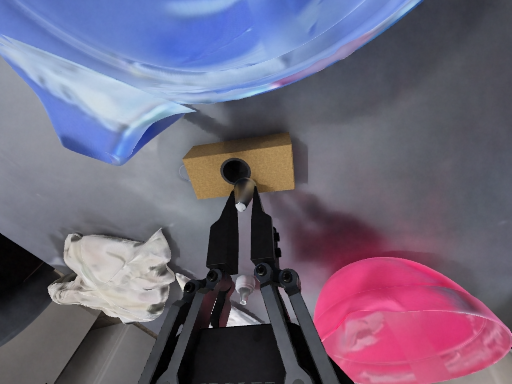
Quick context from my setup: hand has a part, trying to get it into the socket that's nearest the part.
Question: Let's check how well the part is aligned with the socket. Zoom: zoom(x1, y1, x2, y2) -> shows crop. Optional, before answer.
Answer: zoom(190, 120, 290, 220)
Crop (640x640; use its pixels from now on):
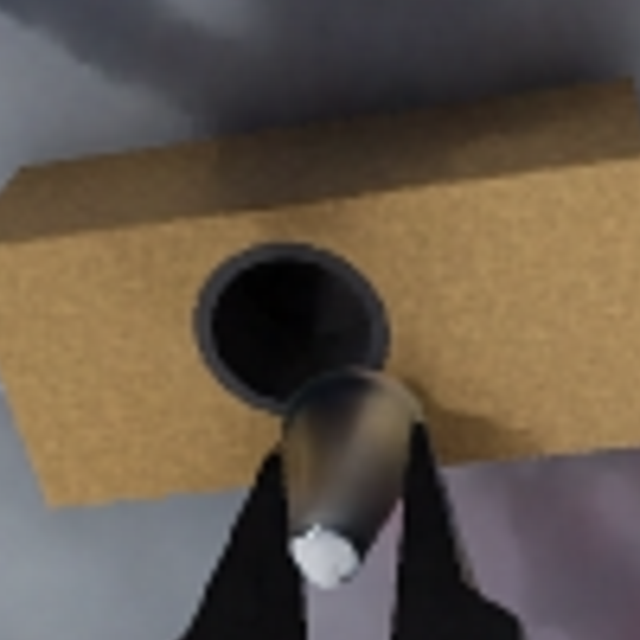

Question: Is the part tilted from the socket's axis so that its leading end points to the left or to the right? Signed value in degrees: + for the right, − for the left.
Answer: 2

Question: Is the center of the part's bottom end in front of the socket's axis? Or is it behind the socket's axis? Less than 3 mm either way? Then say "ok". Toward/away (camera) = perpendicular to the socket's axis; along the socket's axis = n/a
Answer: behind

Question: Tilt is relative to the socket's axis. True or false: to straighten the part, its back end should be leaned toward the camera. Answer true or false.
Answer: false

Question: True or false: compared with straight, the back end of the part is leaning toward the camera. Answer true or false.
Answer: true

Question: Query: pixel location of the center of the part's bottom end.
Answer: (355, 433)

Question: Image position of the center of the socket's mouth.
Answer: (291, 333)

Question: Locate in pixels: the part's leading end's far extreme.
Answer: (339, 494)

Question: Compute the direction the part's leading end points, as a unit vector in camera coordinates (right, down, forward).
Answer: [0.07, -0.47, 0.88]

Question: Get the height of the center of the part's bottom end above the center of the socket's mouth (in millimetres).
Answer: 2.4 mm

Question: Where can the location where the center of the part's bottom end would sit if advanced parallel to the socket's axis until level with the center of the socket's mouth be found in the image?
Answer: (357, 423)

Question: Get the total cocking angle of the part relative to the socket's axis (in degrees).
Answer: 5°
